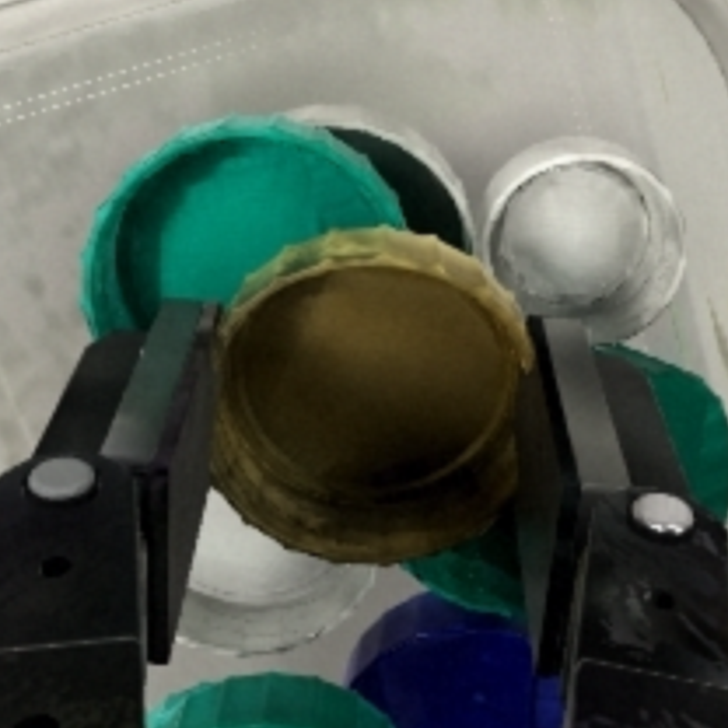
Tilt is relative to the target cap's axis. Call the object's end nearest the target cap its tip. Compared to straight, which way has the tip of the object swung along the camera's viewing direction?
Toward the camera
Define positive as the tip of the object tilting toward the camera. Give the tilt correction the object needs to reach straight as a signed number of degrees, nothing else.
-3
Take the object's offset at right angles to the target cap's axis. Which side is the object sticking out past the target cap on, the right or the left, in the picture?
right
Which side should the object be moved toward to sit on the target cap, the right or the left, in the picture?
left
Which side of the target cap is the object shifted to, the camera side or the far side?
The far side, 7 mm.
